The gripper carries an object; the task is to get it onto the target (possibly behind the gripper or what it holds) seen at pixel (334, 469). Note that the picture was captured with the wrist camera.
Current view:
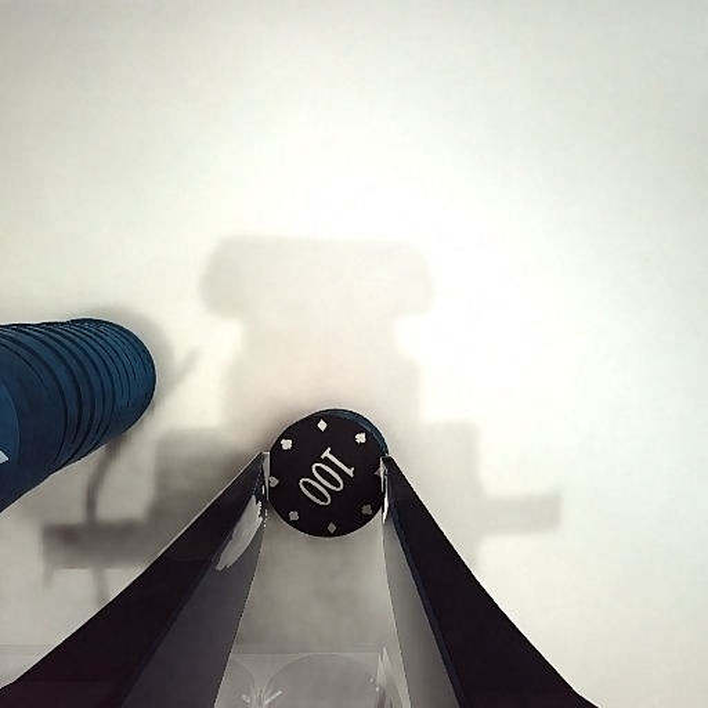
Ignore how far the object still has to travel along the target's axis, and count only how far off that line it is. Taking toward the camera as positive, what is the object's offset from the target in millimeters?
1.4 mm
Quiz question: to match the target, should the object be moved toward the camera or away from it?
Away from it
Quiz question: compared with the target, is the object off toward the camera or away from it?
Toward it
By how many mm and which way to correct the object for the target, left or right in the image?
2.2 mm right
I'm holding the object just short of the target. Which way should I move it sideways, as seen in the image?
Right.
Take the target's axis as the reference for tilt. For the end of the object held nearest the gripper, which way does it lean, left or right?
left
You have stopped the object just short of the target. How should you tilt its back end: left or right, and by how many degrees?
Right, 8°
